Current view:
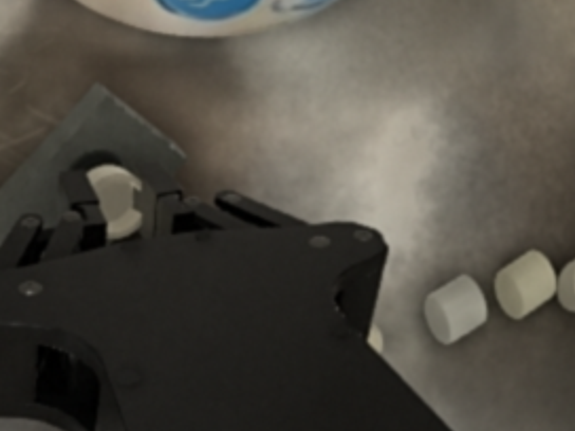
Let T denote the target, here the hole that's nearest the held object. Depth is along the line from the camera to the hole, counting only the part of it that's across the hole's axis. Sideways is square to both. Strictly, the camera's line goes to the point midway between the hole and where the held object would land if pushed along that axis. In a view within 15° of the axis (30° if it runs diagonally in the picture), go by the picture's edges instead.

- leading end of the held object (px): [105, 195]
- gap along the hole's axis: 14.5 mm
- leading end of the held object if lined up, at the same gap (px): [104, 196]

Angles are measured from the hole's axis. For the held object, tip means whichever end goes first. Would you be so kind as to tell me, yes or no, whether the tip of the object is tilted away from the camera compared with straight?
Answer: Yes
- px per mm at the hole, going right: 3.3
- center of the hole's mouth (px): [96, 178]

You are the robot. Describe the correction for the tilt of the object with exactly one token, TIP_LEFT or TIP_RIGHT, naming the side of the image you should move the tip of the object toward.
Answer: TIP_RIGHT
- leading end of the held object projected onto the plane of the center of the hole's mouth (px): [97, 178]

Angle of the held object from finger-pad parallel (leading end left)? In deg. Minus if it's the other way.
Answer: 0
